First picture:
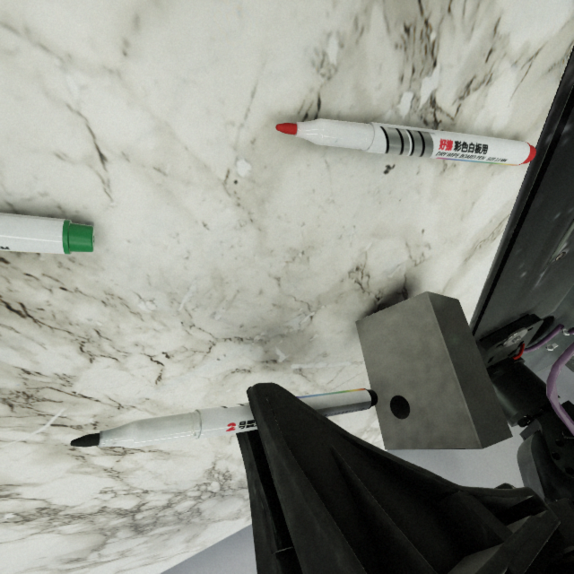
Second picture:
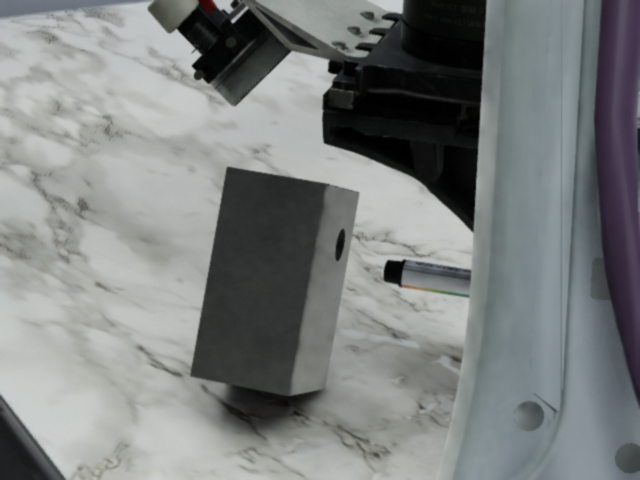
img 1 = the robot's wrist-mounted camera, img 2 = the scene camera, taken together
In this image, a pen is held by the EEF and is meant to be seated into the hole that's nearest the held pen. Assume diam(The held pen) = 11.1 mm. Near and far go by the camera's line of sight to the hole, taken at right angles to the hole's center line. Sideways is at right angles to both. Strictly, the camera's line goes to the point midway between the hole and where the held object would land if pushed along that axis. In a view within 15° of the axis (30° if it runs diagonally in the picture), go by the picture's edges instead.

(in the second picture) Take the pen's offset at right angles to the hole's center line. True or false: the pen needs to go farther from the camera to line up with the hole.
False

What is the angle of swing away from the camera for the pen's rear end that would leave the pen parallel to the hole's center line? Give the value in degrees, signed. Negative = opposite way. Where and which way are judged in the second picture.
0.5

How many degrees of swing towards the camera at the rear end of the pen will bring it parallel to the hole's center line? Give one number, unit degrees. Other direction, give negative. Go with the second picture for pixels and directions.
-0.5

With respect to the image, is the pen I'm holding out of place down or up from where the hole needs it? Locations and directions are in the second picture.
down

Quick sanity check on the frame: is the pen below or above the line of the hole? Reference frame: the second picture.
Below

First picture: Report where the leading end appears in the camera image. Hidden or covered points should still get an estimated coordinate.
(371, 397)

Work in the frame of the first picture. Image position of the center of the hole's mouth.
(399, 407)

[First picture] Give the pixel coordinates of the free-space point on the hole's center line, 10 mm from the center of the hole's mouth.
(389, 408)

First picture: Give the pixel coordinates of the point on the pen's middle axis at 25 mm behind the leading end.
(341, 402)

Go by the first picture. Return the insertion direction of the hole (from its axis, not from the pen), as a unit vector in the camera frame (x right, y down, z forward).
[0.80, 0.15, 0.58]

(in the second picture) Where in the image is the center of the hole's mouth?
(340, 244)

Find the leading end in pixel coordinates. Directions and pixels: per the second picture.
(386, 270)

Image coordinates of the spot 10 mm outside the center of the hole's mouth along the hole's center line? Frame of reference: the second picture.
(364, 249)

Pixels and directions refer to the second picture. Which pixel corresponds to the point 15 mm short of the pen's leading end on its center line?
(423, 276)

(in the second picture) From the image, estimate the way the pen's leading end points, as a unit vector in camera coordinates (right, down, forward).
[-0.96, -0.15, 0.25]

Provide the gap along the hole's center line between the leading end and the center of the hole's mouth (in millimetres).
19.2 mm

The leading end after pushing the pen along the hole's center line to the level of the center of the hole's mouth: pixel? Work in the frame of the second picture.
(338, 262)

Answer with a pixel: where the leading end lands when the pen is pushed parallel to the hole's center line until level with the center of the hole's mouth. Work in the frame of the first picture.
(392, 395)
